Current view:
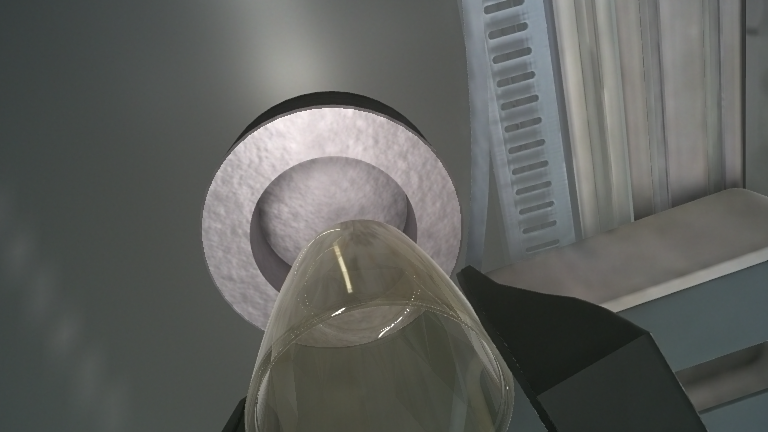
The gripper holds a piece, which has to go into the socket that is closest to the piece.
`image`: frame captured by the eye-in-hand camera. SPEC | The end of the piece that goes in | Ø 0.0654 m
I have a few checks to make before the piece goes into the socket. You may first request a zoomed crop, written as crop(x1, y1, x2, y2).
crop(140, 32, 540, 432)
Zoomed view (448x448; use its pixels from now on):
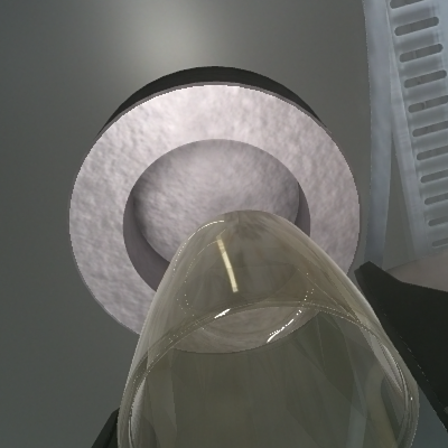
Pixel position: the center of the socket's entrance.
(218, 230)
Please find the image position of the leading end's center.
(245, 277)
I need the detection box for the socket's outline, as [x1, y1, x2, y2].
[123, 139, 310, 311]
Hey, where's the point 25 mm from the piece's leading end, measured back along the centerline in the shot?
(251, 314)
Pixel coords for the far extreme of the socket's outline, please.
(225, 311)
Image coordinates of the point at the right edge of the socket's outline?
(310, 222)
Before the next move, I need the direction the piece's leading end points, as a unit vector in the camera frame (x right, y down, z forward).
[-0.12, -0.36, 0.92]
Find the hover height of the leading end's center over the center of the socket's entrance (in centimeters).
1.38
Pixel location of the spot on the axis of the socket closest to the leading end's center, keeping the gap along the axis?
(218, 245)
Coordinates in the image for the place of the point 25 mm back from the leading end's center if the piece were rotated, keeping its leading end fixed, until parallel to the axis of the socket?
(249, 313)
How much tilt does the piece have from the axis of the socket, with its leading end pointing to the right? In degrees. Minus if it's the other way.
-1
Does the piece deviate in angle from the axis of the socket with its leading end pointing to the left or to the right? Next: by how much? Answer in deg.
1° left
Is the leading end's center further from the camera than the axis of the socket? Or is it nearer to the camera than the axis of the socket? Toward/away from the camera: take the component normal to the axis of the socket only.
Further
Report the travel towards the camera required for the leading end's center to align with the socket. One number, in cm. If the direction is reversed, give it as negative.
+1.39
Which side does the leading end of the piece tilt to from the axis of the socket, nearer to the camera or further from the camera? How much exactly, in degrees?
1° nearer
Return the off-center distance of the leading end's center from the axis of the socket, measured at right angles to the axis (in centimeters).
1.63
